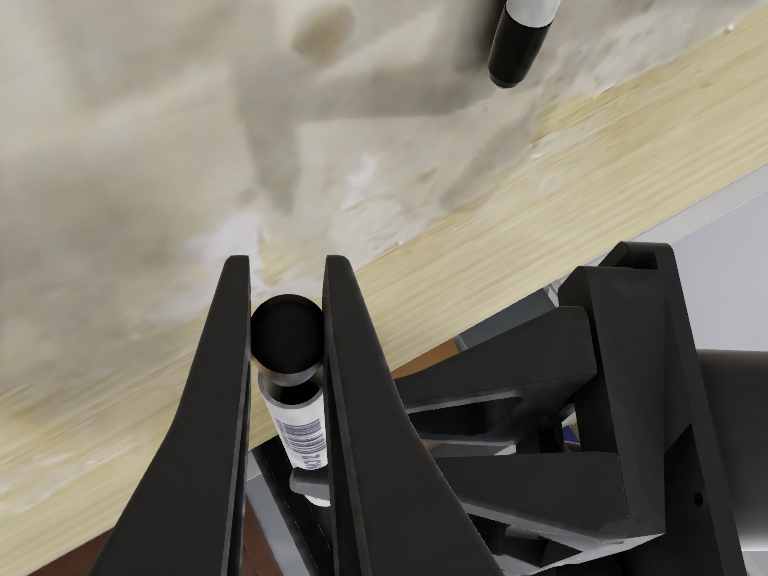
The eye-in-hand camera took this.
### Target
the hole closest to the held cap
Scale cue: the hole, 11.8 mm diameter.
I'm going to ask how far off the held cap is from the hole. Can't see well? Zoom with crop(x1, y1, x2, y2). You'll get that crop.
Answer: crop(160, 240, 380, 460)
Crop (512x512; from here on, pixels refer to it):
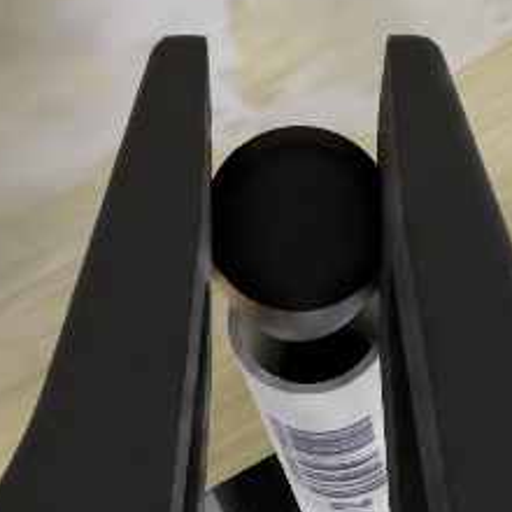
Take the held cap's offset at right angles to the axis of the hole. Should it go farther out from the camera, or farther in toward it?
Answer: Farther in toward the camera, 1.5 mm.
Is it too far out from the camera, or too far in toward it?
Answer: Too far out from the camera, 1.5 mm.
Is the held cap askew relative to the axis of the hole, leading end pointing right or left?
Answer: left
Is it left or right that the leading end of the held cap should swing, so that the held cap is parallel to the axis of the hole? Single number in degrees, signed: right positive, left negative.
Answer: 2.5
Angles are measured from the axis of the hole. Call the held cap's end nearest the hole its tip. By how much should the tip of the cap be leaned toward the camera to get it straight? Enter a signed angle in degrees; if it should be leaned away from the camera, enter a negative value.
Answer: 12.8°
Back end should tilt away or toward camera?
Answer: away
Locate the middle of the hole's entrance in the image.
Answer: [310, 314]
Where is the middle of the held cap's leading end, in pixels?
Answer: [299, 270]
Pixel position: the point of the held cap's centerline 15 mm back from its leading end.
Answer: [299, 238]
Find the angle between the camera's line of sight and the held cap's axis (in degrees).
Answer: 9.1 degrees
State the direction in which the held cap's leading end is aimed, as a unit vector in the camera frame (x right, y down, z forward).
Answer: [-0.11, 0.24, 0.96]
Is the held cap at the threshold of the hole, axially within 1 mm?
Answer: no
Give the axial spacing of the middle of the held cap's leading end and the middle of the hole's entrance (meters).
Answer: 0.0065 m
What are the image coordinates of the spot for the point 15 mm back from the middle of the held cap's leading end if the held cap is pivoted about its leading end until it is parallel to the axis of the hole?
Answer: [278, 199]
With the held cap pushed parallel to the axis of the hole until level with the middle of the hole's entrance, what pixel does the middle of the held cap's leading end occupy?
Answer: [307, 297]
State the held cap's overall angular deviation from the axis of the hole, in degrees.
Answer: 13.0 degrees
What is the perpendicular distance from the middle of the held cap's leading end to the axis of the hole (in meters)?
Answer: 0.0016 m
